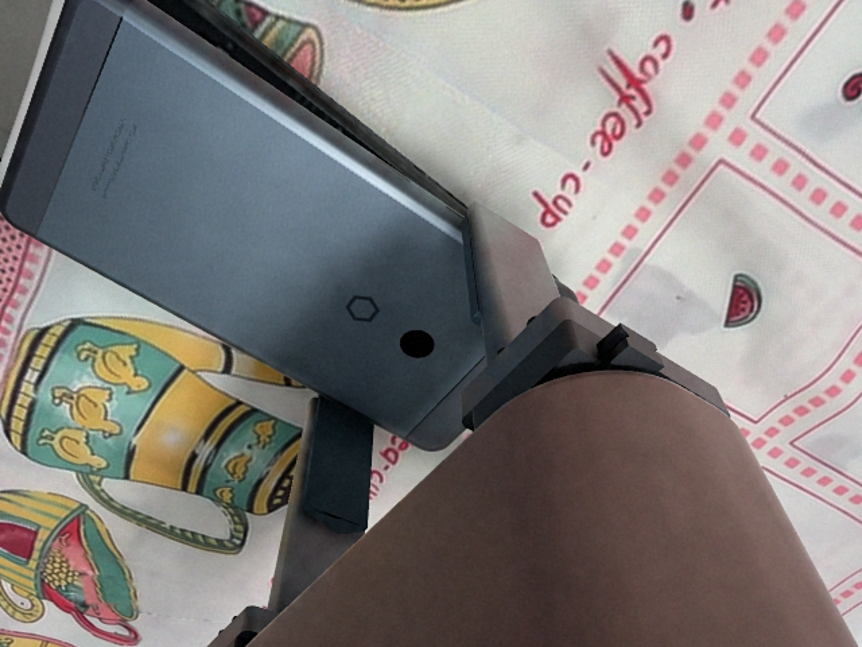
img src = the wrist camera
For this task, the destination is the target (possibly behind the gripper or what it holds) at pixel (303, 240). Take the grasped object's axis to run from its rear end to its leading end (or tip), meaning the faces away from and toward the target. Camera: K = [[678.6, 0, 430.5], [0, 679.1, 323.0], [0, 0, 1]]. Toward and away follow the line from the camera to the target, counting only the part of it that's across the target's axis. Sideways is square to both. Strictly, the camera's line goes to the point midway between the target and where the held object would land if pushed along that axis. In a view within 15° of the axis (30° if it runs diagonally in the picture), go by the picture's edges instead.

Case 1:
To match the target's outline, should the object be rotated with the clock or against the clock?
with

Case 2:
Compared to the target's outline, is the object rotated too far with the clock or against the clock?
against

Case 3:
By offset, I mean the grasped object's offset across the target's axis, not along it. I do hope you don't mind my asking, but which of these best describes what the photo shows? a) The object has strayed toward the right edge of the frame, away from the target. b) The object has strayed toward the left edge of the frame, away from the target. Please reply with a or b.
a

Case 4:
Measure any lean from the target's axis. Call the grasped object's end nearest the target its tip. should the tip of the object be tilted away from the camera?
yes
